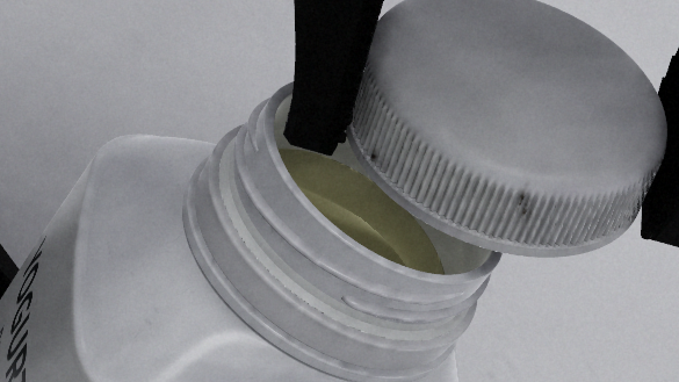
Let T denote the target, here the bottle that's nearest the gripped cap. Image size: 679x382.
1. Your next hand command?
Tilt the gripped cap's back end 13° right and 9° away from the camera, pivoting on its bottom. Shift the gripped cap 8.4 mm left and 7.0 mm towards the camera. Then push it straight on.
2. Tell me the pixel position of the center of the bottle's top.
x=388, y=176
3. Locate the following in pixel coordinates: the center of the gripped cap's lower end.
x=494, y=148
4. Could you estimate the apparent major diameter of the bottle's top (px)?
282
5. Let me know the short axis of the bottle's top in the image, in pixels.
146
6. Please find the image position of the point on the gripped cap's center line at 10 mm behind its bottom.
x=519, y=87
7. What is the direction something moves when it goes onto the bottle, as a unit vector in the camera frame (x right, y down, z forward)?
[-0.55, 0.67, 0.50]
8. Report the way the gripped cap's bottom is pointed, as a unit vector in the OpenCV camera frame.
[-0.31, 0.72, 0.62]
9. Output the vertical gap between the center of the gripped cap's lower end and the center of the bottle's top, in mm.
8.6
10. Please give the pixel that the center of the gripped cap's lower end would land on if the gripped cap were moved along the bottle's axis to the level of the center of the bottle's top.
x=458, y=194
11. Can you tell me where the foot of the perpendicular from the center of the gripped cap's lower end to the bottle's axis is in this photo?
x=425, y=128
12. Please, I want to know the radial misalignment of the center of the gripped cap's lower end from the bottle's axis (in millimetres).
10.9
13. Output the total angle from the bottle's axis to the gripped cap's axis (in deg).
16
